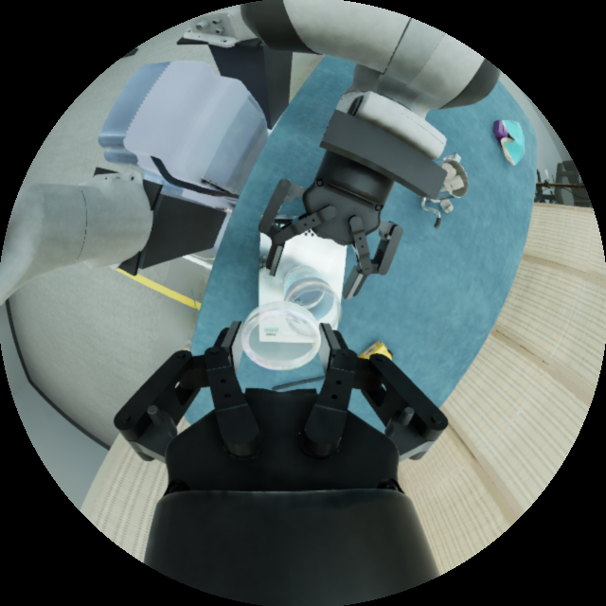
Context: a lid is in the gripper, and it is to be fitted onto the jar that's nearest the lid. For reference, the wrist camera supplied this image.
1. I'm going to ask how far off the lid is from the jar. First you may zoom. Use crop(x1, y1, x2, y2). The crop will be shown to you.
crop(190, 240, 390, 440)
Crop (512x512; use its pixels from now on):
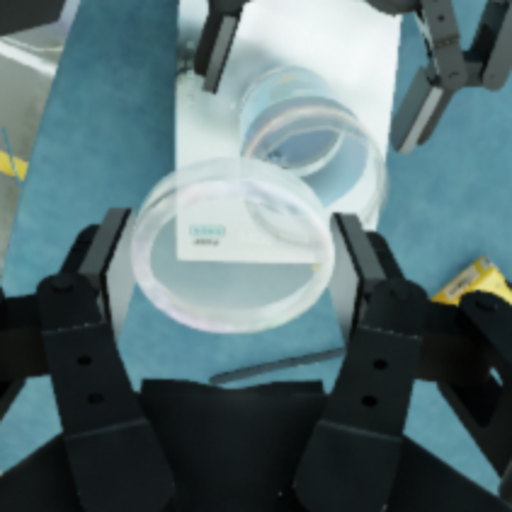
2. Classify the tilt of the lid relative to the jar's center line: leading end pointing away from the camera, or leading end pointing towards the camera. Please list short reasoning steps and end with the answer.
Leading end at (232, 241)
10 mm back along its center line: (231, 264)
If it were straight, that would be at (232, 258)
The difference has a component of 5.7 px away from the camera
At about 3.23 px/mm, that's 5.7 / 3.23 = 1.8 mm
Its tail end leans asin(1.8 / 10) = 10° that way, so its leading end points towards the camera
Answer: Towards
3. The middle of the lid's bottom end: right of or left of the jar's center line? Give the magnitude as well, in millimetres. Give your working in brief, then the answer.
Leading end at (232, 241), jar at (318, 193)
Gap along the axis ≈ 37.9 mm
Pushed straight on, it lands at (233, 191)
Its miss has a component of 84.1 px left
Scale that way ≈ 2.85 px/mm
Offset = 84.1 / 2.85 = 29.5 mm
Answer: 29.5 mm left
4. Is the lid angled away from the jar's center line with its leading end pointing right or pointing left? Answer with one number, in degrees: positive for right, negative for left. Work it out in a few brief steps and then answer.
Leading end at (232, 241)
10 mm back along its center line: (231, 264)
If it were straight, that would be at (232, 258)
The difference has a component of 1.7 px left
At about 3.7 px/mm, that's 1.7 / 3.7 = 0.5 mm
Its tail end leans asin(0.5 / 10) = 3° that way, so its leading end points right
Answer: 3
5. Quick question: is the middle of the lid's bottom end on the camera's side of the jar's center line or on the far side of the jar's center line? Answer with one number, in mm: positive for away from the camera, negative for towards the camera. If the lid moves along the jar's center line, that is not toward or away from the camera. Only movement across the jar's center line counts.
-6.4
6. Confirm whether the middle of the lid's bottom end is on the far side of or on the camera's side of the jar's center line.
Camera's side
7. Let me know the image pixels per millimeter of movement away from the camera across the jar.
2.6
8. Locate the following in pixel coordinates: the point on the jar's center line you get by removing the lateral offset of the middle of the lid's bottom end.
(336, 243)
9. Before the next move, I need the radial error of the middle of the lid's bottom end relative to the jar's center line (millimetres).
30.1
